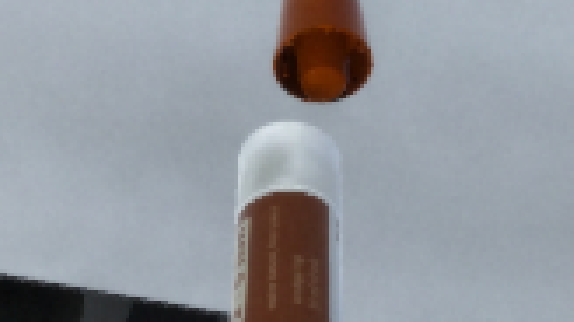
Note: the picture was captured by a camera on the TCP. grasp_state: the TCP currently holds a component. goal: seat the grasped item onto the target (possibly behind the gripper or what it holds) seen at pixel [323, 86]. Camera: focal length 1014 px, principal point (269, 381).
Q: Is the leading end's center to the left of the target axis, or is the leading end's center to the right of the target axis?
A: left
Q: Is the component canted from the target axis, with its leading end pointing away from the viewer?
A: yes
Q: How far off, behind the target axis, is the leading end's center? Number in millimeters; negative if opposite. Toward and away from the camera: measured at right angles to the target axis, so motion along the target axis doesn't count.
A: -2.7
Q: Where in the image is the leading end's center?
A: (289, 159)
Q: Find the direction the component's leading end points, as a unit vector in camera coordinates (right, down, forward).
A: [0.02, -0.81, 0.59]
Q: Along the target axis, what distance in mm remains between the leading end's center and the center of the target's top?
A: 20.3 mm
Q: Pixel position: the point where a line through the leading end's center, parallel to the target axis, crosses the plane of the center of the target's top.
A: (288, 76)
